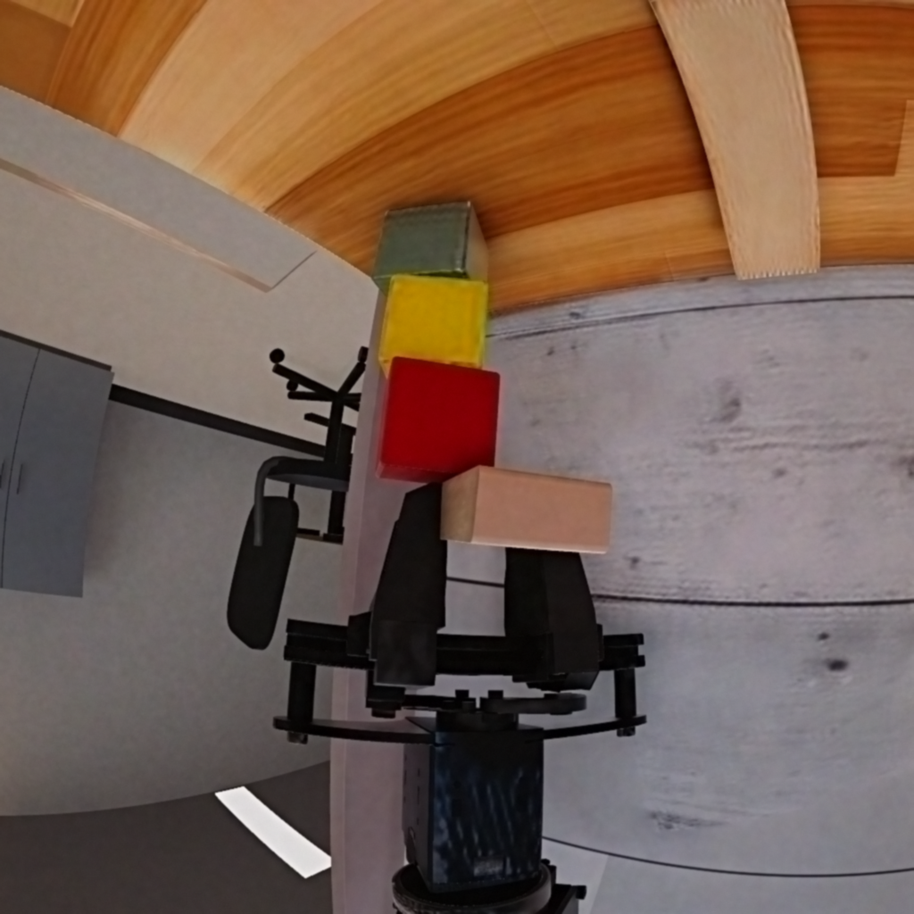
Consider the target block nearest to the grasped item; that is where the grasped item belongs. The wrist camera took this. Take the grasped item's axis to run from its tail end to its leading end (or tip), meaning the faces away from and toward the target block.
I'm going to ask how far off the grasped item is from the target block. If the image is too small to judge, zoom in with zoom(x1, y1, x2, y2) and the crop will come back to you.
zoom(270, 210, 680, 620)
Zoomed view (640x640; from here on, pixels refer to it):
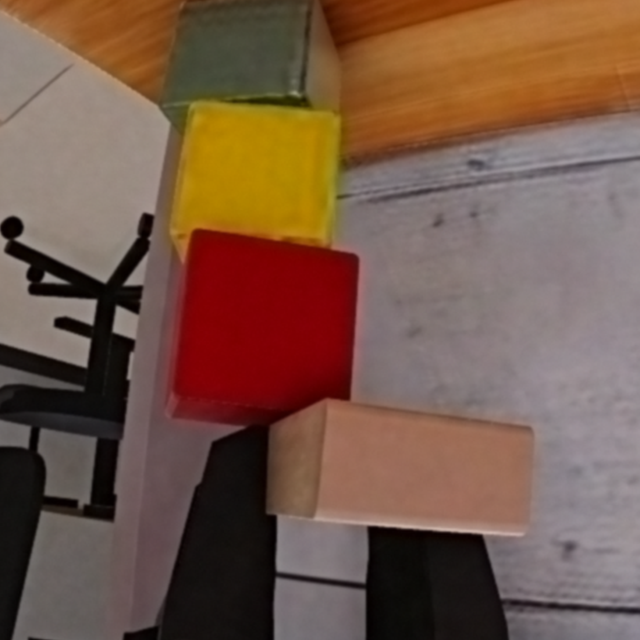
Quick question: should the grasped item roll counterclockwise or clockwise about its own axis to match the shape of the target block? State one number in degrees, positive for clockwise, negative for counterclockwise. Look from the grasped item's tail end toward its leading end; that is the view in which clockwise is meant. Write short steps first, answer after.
Across its leading end, its midline runs from (258, 430) to (405, 448)
Matched to the target block, that would run from (258, 430) to (405, 448)
So it's rolled about 0°
Final answer: 0
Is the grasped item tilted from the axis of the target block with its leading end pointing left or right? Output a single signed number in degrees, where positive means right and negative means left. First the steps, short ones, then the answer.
Leading end at (334, 439)
10 mm back along its center line: (328, 493)
If it were straight, that would be at (329, 493)
The difference has a component of 0.8 px left
At about 5.47 px/mm, that's 0.8 / 5.47 = 0.1 mm
Its tail end leans asin(0.1 / 10) = 1° that way, so its leading end points right
Final answer: 1
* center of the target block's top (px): (248, 417)
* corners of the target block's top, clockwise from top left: (170, 396), (351, 418), (308, 434), (162, 417)
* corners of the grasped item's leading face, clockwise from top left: (224, 446), (328, 395), (535, 424), (337, 459)
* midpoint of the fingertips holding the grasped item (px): (327, 463)
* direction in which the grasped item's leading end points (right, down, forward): [0.10, -0.98, 0.18]
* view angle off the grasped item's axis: 84°
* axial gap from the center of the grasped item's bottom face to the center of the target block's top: 2.1 mm
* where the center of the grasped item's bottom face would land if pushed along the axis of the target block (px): (335, 428)
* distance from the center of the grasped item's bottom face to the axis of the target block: 16.3 mm
